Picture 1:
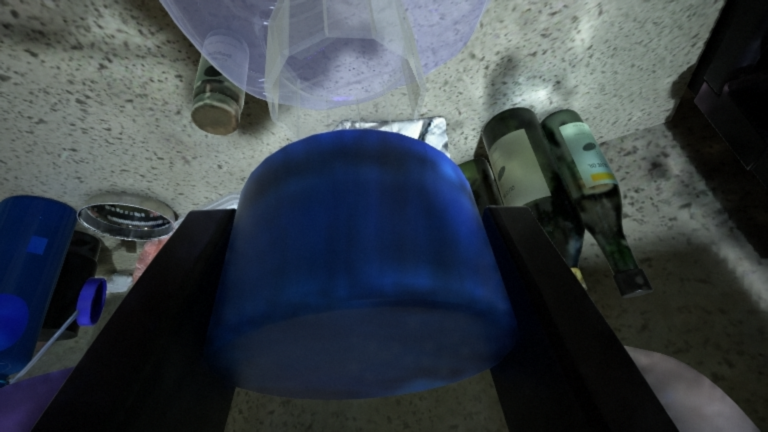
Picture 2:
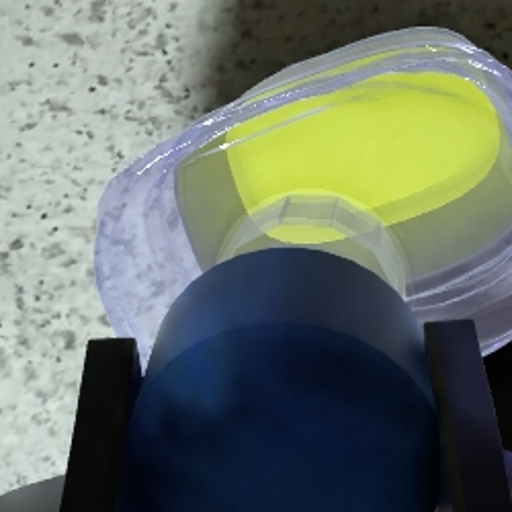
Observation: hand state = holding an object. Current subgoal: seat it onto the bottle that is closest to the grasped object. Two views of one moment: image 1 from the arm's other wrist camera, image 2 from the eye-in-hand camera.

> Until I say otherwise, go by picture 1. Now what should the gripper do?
Swing the object's back end 2° to the right and 10° away from the viewer, pivoting on its leading end. Then slide it straight on.
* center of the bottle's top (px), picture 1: (348, 105)
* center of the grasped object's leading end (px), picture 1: (358, 217)
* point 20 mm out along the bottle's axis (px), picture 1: (355, 176)
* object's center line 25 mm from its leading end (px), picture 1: (365, 356)
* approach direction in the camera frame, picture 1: [-0.12, -0.87, 0.47]
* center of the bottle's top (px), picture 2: (302, 316)
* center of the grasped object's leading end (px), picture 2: (289, 371)
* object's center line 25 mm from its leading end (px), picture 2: (284, 464)
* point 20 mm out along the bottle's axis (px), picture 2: (294, 350)
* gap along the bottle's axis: 29.5 mm
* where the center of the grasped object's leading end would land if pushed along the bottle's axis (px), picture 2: (303, 317)
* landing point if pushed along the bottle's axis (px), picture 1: (348, 104)

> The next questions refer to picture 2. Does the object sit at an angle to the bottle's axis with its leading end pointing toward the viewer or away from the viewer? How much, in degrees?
toward, 9°

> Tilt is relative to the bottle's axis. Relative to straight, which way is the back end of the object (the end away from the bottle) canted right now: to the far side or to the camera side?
Far side
